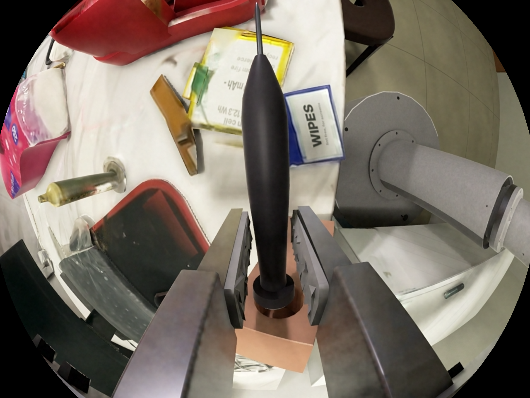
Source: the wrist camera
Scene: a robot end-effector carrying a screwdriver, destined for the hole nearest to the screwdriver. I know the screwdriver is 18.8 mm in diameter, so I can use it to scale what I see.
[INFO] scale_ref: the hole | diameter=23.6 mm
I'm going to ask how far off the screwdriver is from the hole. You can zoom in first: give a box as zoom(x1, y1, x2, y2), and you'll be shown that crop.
zoom(140, 168, 370, 398)
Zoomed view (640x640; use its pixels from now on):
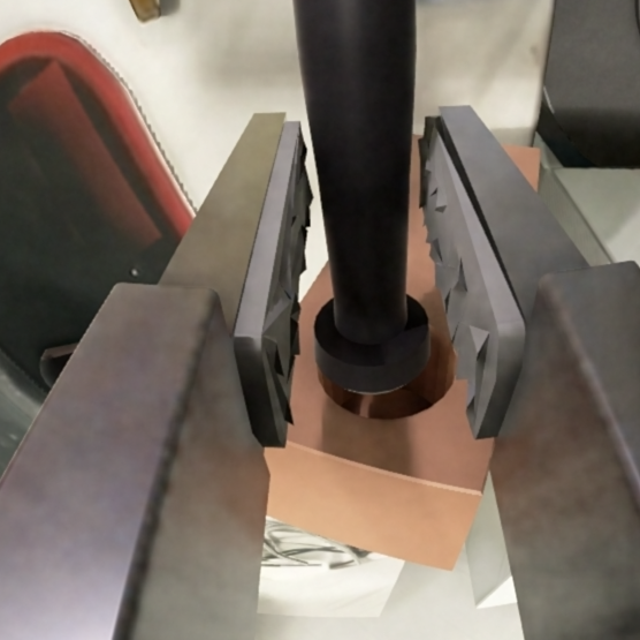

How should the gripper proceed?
Move the screwdriver 2.3 mm to the right. Then guide it straight in.

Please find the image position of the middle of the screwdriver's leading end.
(372, 357)

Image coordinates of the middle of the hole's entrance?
(386, 362)

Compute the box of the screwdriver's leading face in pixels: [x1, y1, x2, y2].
[318, 320, 426, 399]

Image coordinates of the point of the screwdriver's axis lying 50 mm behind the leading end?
(357, 65)

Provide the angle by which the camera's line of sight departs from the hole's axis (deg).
38.6 degrees

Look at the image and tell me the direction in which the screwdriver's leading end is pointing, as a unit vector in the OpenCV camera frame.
[0.06, 0.94, 0.33]

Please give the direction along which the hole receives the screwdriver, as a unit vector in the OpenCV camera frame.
[0.05, 0.93, 0.36]

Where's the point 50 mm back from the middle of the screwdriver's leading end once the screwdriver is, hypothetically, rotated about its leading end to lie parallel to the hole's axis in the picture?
(363, 68)

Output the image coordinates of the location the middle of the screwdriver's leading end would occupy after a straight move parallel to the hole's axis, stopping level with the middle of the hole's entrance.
(373, 366)
